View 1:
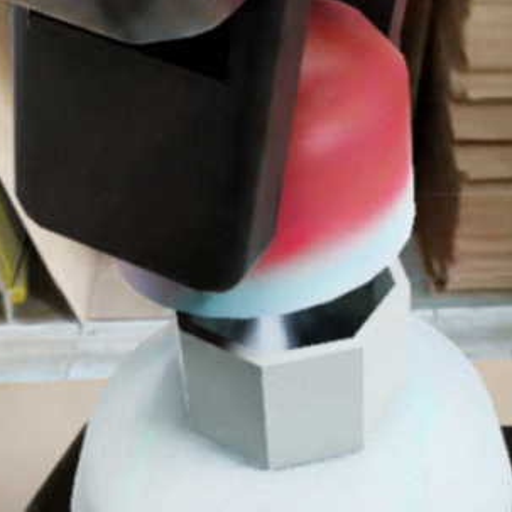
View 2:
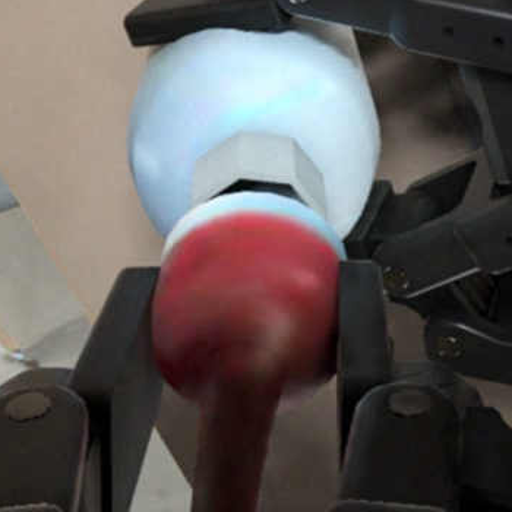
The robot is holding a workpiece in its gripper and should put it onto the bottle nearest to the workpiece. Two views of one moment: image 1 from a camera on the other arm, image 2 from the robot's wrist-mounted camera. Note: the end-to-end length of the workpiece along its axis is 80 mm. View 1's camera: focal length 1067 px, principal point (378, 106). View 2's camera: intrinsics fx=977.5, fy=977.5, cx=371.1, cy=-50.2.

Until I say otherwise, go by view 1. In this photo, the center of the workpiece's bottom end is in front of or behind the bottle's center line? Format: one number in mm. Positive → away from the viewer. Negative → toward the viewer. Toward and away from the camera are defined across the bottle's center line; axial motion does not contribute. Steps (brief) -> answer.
View 1: leading end at (265, 220), bottle at (286, 273)
View 2: leading end at (255, 268), bottle at (255, 236)
Let g be the gap along the axis, d the offset away from view 1's camera, and s the offset to the right in view 1
s ≈ -1.8 mm
In view 1 it looks 5.4 mm out along the axis: 0.74 g + 0.68 d + 0.01 s = 5.4
In view 2 it looks 0.0 mm across the axis (right is positive): -0.89 d - 0.46 s = 0.0
Solving: g = 6.5 mm, d = 0.9 mm
Answer: 0.9
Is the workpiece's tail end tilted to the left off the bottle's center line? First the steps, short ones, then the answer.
Leading end at (265, 220)
10 mm back along its center line: (255, 135)
If it were straight, that would be at (259, 141)
The difference has a component of 3.8 px to the left
At about 10.38 px/mm, that's 3.8 / 10.38 = 0.4 mm
Its tail end leans asin(0.4 / 10) = 2° that way, so its leading end points to the right
Answer: yes
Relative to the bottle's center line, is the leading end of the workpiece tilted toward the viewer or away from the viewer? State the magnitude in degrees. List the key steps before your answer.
If it were straight, the workpiece would be seen about 50° from end-on
It's seen about 56° from end-on
Its tail end leans 56 - 50 = 6° away from the viewer, so its leading end points toward the viewer
Answer: toward, 6 deg
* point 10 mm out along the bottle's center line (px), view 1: (282, 198)
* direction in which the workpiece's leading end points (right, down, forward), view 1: [0.04, 0.88, 0.47]
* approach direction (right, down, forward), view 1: [-0.01, 0.83, 0.56]
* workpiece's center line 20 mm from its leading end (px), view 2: (244, 356)
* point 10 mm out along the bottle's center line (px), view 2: (255, 269)
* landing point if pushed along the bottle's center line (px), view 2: (255, 246)
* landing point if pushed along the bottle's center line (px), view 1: (268, 268)
